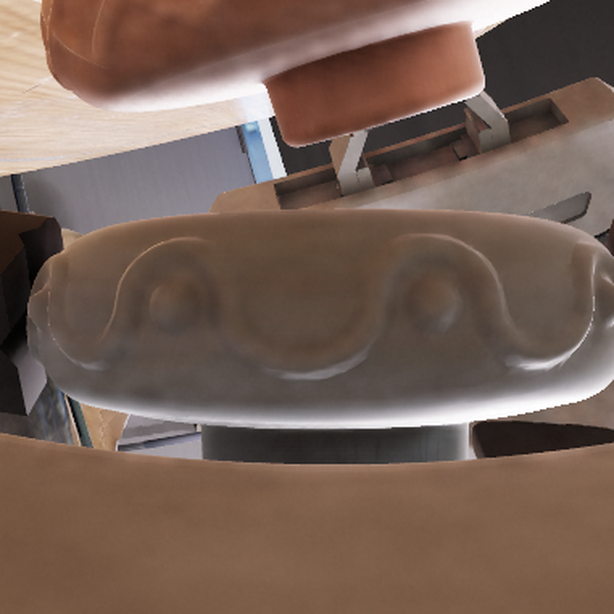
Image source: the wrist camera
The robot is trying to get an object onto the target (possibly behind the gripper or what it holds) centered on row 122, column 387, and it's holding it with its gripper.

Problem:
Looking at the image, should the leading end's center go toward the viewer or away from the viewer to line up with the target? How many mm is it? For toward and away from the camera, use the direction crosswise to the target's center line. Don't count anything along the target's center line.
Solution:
Can't tell exactly from this view: probably between 7.0 mm away and 24.0 mm away. I'd look again from closer, or from another side.

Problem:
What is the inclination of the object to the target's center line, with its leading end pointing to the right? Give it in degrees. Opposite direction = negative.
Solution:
+14

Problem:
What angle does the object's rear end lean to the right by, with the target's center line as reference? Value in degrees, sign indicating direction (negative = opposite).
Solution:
-14

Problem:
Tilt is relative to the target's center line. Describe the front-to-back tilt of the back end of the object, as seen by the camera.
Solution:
Leaning toward the camera

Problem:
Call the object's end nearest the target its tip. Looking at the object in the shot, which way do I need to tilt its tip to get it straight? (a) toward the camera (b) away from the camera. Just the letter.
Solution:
a

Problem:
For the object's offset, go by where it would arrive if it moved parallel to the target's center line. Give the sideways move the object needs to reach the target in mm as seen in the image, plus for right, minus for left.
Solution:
+10.5 mm
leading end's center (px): (333, 261)
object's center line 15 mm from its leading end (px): (334, 397)
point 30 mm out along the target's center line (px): (454, 345)
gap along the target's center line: 13.0 mm
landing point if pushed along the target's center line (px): (300, 147)
